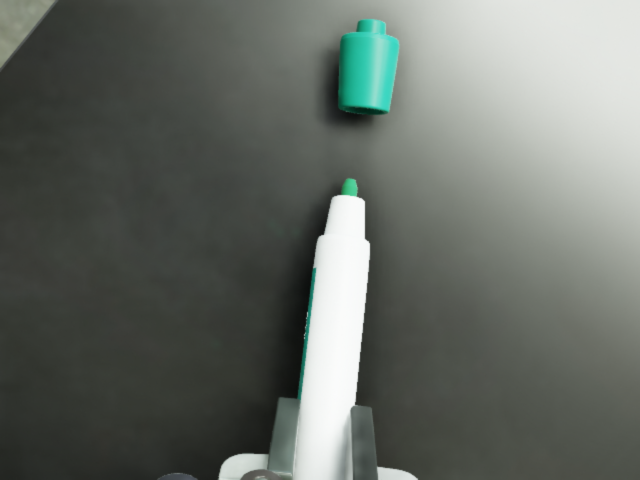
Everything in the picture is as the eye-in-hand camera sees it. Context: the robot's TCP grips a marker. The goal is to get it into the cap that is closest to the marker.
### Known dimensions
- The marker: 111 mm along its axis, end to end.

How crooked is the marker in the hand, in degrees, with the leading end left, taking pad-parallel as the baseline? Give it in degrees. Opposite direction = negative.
-1.2
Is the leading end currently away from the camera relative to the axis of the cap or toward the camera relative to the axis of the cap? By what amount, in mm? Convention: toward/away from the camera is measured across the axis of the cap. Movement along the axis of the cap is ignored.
Unclear from this view: somewhere between 5.0 mm toward and 5.0 mm away. A closer look or another angle would help.
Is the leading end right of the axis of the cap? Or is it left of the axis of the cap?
left
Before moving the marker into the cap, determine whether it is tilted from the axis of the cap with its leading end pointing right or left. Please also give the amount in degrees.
left, 0.4 deg
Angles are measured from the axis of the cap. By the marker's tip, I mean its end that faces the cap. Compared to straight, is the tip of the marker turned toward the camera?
No
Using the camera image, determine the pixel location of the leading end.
(350,179)
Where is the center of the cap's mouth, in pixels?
(363,110)
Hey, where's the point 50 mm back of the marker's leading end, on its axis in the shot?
(333,329)
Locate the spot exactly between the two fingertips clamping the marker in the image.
(322,430)
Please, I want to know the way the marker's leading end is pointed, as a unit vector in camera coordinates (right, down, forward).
[0.12, -0.97, 0.21]
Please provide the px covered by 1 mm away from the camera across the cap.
0.4
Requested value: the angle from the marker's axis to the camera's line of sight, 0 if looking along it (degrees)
72.5 deg
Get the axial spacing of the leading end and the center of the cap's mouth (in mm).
22.6 mm
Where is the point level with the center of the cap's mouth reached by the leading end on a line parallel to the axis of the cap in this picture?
(358,111)
